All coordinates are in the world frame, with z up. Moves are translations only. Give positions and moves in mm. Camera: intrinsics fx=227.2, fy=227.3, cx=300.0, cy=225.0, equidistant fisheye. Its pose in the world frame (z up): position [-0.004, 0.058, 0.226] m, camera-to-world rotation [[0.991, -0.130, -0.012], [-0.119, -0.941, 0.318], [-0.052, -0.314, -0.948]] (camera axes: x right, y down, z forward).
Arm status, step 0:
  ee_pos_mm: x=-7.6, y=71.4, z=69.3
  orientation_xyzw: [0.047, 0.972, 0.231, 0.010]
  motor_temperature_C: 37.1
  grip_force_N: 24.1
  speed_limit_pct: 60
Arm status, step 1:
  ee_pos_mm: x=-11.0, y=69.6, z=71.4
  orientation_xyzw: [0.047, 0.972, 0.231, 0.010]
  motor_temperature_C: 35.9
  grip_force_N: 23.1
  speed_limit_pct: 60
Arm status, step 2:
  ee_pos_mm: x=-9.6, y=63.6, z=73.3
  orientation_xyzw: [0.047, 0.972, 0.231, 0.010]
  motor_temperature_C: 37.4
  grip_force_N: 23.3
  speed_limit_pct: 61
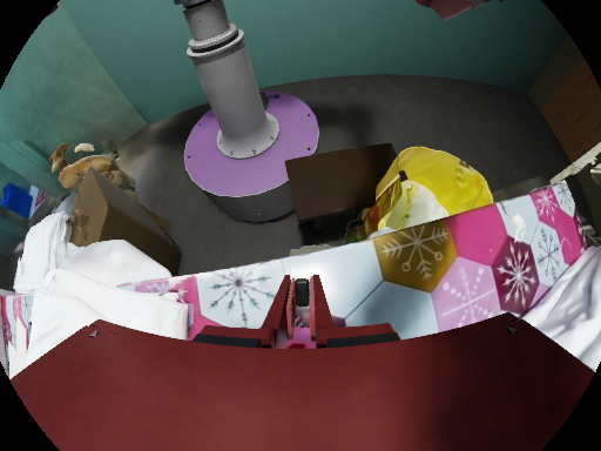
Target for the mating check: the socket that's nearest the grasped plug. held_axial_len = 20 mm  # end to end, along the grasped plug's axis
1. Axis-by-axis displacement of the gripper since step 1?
x=1.4, y=-6.0, z=1.9
